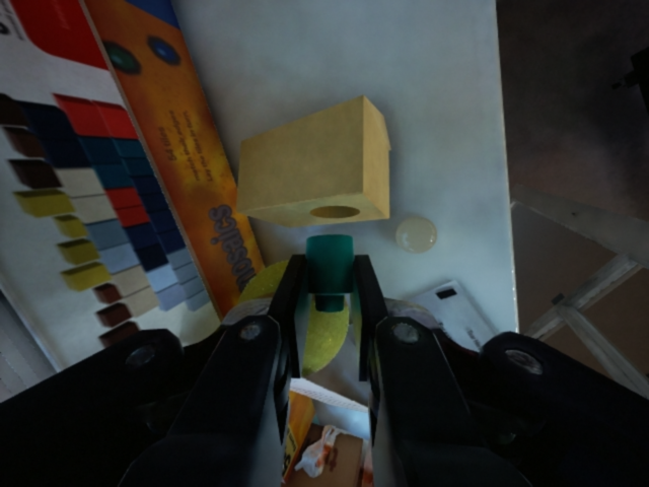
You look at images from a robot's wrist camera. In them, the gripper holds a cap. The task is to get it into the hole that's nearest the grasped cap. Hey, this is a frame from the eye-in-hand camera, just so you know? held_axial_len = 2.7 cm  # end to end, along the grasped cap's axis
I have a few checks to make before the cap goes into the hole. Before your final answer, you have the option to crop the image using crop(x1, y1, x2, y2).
crop(220, 160, 380, 320)
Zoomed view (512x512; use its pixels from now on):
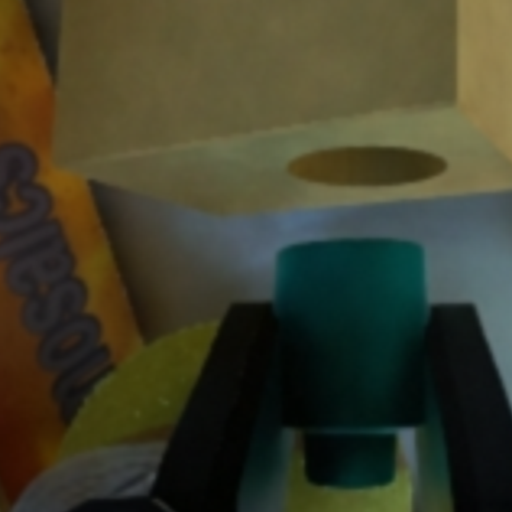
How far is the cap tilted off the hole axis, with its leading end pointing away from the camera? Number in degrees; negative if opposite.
-0.2
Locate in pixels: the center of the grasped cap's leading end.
[349, 247]
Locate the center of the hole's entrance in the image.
[365, 168]
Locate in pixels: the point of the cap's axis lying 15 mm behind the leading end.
[349, 374]
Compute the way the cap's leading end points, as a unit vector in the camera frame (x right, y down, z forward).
[0.00, -0.99, 0.12]
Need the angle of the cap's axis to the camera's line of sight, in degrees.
81.4°
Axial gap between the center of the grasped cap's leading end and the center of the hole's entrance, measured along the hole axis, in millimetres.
10.3 mm
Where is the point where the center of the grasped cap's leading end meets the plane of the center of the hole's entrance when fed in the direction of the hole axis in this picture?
[351, 164]
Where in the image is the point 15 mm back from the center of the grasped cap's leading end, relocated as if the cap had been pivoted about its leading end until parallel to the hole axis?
[346, 374]
